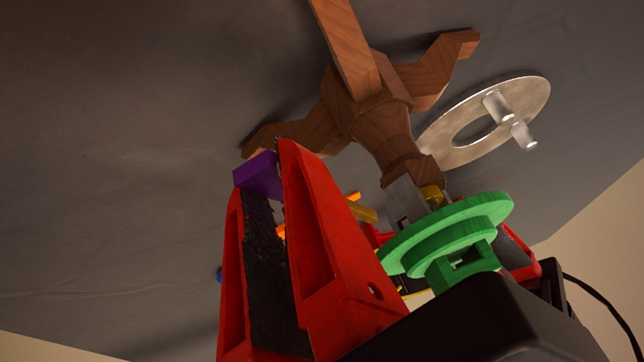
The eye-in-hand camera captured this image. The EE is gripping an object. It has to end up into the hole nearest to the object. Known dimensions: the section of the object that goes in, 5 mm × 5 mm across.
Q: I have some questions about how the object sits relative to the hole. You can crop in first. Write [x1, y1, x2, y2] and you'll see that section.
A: [330, 170, 440, 280]
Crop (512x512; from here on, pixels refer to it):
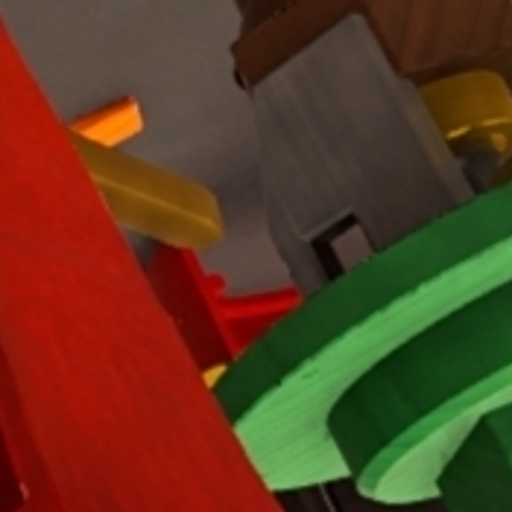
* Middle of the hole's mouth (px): (341,251)
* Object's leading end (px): (208,223)
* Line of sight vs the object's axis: 34°
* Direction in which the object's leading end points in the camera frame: [0.60, 0.27, 0.75]
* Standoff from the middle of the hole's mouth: 23.6 mm
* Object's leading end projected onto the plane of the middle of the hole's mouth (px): (345,227)
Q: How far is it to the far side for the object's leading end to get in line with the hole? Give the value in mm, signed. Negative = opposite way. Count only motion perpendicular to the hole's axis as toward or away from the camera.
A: 0.5
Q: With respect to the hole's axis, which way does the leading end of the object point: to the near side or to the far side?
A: Far side
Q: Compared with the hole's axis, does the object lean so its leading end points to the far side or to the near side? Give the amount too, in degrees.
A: 3° to the far side
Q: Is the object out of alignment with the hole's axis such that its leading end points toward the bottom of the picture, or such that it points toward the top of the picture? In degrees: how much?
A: 11° down
